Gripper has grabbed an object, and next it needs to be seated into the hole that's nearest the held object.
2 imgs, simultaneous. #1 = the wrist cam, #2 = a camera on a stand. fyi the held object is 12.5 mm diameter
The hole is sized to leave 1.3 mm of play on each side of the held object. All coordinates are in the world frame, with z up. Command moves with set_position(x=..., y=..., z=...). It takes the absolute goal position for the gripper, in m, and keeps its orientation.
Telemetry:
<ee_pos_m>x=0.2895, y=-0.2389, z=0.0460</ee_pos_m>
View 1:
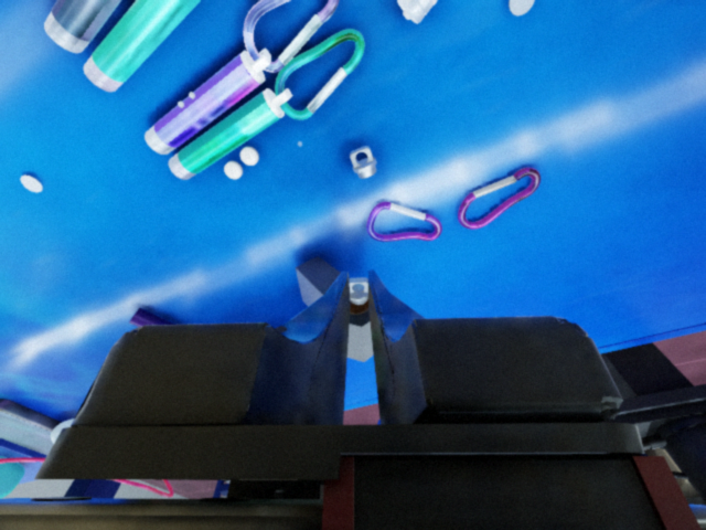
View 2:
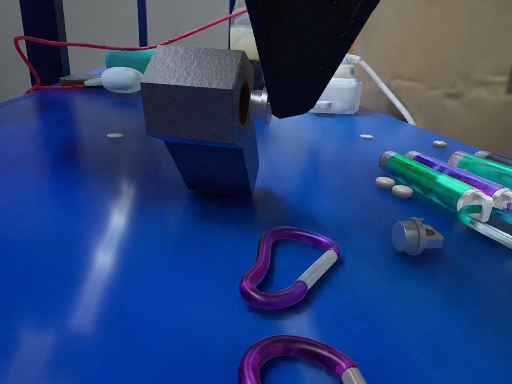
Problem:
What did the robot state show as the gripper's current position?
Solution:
x=0.2895, y=-0.2389, z=0.0460
